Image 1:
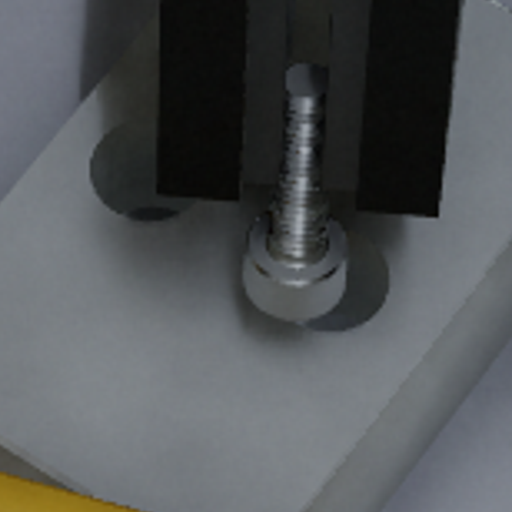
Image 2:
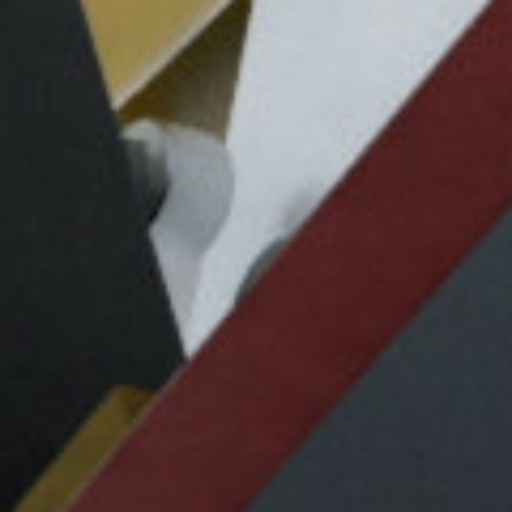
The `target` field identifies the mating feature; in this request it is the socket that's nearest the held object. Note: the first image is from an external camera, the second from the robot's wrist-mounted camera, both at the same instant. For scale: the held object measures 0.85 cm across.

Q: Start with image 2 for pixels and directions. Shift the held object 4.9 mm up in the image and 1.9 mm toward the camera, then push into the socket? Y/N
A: No. That move goes the wrong way. Swing the held object's rear end 6° up in the image and 7° away from the camera, pivoting on its leading end. Shift the held object 4.9 mm down in the image and 1.9 mm toward the camera. Then guide it straight in.
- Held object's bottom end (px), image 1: (294, 284)
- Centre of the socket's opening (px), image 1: (329, 279)
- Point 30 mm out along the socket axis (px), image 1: (336, 95)
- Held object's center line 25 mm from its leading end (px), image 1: (306, 89)
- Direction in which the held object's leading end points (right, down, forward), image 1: [-0.09, 0.58, 0.81]
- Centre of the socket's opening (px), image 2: (268, 309)
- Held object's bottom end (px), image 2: (200, 198)
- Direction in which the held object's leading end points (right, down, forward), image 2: [0.83, 0.35, 0.44]
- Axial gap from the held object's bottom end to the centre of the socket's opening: 6.7 mm
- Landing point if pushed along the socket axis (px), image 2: (283, 234)
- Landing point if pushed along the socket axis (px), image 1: (293, 322)
